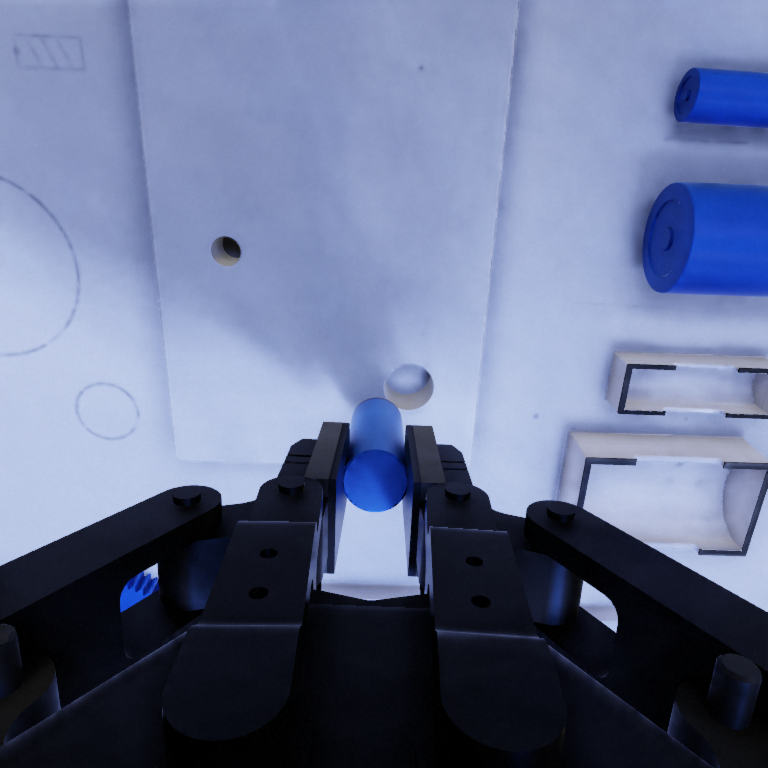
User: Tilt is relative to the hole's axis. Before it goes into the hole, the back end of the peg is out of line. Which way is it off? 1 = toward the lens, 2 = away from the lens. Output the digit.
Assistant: 1
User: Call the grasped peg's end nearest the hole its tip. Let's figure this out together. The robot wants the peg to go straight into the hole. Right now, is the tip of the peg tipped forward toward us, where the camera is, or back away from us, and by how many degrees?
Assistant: Back away from us, 8 degrees.
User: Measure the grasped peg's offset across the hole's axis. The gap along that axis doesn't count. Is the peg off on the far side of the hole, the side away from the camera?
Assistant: Yes
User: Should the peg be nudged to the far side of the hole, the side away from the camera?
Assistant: No
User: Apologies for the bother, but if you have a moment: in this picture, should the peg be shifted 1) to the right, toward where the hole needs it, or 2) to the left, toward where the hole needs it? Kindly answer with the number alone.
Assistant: 1
